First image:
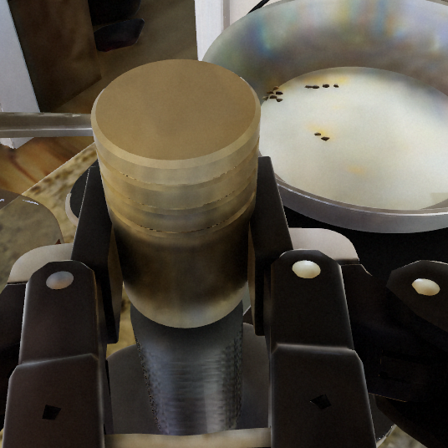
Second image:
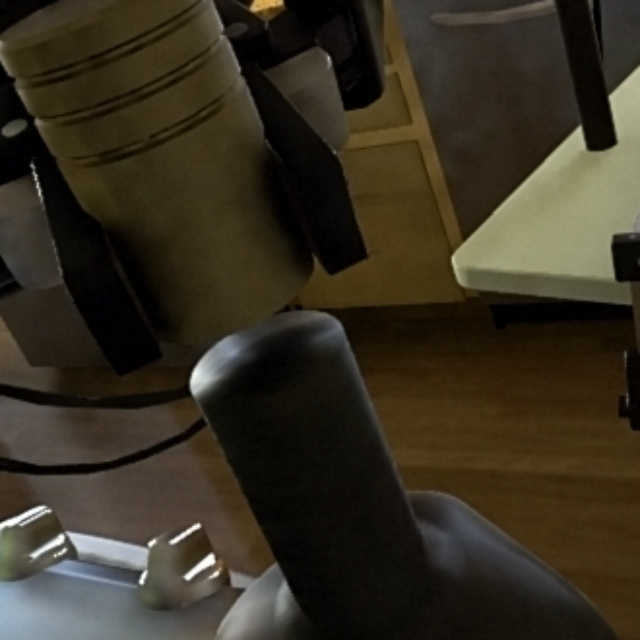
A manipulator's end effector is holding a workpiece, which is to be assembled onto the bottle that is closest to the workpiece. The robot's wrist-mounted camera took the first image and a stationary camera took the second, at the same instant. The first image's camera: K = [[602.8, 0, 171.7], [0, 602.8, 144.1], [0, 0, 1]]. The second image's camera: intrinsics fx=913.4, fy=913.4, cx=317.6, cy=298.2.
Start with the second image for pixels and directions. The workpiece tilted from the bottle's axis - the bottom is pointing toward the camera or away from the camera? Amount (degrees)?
1 deg away
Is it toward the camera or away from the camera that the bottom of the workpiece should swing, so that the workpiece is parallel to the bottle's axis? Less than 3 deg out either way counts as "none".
none
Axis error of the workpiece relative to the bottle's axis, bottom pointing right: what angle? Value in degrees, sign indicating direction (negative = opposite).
1
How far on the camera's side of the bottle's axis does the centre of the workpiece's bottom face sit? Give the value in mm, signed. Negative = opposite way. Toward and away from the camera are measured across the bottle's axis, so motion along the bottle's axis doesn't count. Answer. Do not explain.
0
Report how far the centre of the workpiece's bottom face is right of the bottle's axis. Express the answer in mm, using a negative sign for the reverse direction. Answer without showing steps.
-1
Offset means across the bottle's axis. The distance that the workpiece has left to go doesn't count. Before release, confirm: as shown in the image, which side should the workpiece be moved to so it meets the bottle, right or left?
Right
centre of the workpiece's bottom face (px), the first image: (185, 272)
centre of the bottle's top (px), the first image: (186, 307)
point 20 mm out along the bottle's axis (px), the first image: (181, 260)
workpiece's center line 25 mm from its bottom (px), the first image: (181, 201)
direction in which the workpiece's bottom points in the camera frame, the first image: [0.05, 0.74, 0.67]
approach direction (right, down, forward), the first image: [0.07, 0.73, 0.68]
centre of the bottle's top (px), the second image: (266, 357)
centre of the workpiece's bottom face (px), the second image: (231, 290)
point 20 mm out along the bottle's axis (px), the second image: (224, 261)
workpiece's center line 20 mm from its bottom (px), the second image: (182, 187)
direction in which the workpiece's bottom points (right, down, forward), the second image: [0.34, 0.81, 0.48]
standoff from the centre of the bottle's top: 15 mm
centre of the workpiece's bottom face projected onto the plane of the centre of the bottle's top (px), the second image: (262, 360)
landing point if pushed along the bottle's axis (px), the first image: (189, 305)
